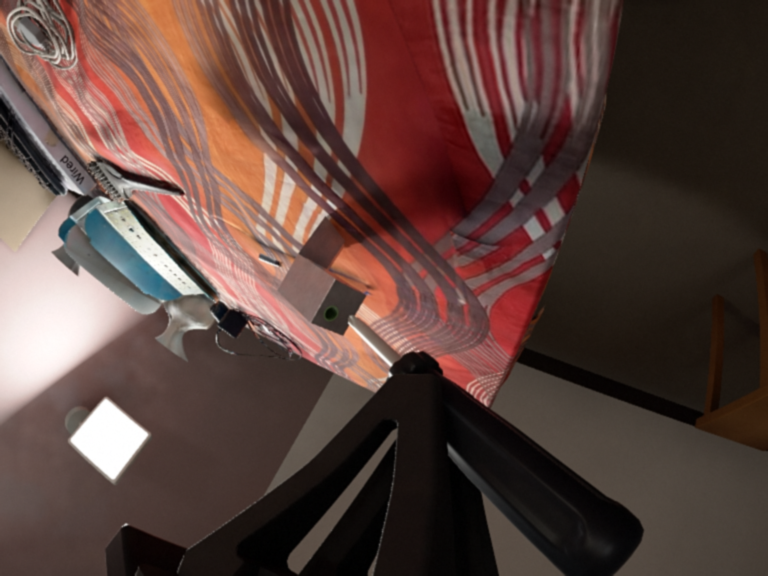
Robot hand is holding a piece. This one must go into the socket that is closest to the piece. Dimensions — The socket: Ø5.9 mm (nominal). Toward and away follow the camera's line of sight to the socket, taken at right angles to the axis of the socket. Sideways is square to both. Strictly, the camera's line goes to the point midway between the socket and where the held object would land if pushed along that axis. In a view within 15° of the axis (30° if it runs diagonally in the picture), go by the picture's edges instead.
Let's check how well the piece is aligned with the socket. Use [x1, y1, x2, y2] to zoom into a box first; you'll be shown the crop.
[310, 270, 420, 380]
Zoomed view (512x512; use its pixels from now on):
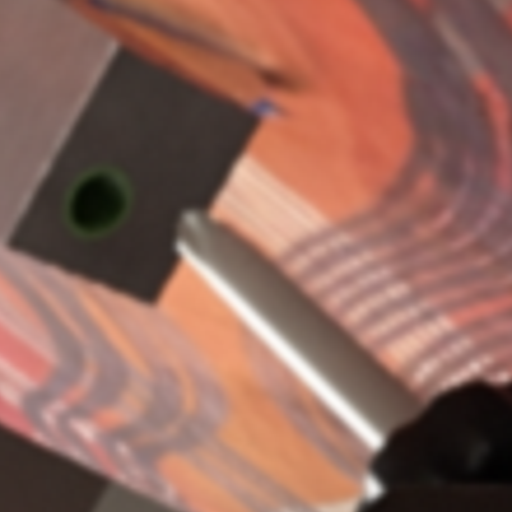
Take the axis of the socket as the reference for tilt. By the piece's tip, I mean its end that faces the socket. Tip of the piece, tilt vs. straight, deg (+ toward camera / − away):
-7°
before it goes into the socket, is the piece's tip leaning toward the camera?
no
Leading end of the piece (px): (186, 218)
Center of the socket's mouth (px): (98, 202)
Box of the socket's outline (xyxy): [70, 173, 125, 231]
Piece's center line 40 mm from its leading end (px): (419, 445)
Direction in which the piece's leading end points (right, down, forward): [-0.47, -0.32, 0.82]
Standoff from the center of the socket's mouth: 12.5 mm
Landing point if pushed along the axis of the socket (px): (116, 163)
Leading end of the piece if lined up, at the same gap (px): (167, 259)
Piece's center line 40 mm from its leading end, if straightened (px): (484, 445)
